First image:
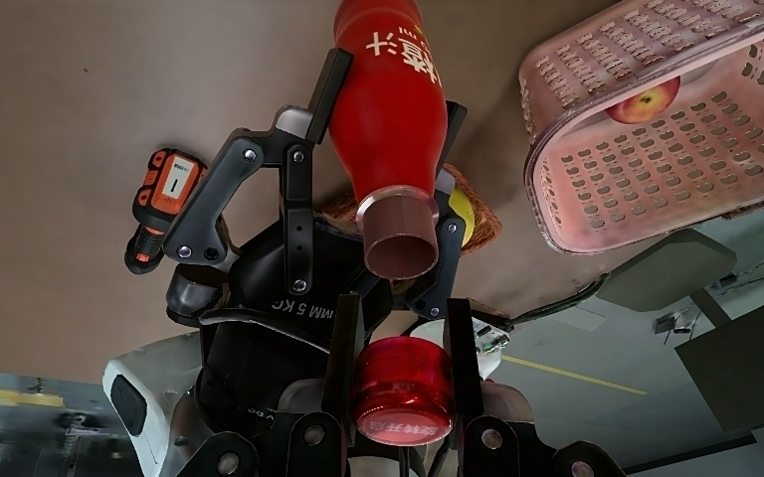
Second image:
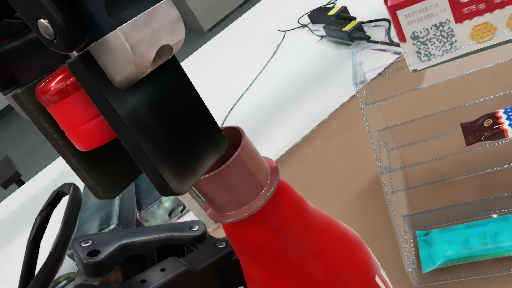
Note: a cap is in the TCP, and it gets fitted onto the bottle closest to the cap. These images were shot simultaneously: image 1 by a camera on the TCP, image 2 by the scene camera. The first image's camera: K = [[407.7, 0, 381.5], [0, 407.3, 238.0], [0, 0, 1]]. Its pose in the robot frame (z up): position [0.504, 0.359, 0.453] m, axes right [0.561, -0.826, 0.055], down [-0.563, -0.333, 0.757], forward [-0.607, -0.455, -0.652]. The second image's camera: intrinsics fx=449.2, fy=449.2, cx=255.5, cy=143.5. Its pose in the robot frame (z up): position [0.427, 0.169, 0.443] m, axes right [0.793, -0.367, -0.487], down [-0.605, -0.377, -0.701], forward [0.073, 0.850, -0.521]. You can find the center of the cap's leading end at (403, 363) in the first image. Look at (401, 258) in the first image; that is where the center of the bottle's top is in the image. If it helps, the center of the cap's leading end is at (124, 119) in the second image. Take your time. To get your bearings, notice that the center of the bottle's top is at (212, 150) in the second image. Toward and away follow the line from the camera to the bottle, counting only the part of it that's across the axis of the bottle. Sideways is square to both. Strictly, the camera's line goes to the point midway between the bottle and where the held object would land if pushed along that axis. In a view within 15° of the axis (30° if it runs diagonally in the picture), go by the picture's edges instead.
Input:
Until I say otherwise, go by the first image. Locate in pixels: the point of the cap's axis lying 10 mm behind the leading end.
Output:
(403, 395)
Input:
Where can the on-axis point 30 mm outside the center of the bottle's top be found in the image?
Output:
(411, 347)
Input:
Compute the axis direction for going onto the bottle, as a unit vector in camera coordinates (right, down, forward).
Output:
[-0.05, -0.76, 0.65]
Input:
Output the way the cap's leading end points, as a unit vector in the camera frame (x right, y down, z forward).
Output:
[0.04, -0.66, 0.75]
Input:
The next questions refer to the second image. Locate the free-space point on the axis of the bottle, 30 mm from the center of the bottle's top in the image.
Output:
(154, 76)
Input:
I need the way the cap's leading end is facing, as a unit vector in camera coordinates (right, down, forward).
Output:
[0.49, 0.79, 0.38]
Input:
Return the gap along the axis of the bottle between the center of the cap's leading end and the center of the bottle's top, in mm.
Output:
27.8
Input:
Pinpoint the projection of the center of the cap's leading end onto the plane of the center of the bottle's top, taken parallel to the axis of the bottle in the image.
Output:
(184, 187)
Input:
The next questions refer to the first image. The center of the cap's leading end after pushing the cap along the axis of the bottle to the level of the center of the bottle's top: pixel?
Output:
(396, 285)
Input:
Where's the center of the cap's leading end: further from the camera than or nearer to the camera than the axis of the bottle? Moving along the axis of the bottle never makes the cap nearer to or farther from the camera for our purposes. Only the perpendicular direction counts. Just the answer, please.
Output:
further
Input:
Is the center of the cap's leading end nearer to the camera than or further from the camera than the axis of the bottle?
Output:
further
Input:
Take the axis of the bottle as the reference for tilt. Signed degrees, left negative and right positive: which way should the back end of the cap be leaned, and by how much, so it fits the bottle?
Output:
+4.6°
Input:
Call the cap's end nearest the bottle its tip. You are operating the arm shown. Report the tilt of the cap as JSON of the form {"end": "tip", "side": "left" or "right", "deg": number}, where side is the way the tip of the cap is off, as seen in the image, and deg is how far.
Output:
{"end": "tip", "side": "right", "deg": 4.6}
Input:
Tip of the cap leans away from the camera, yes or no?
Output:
Yes
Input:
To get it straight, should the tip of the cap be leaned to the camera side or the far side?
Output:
Lean it 8.2° to the camera side.
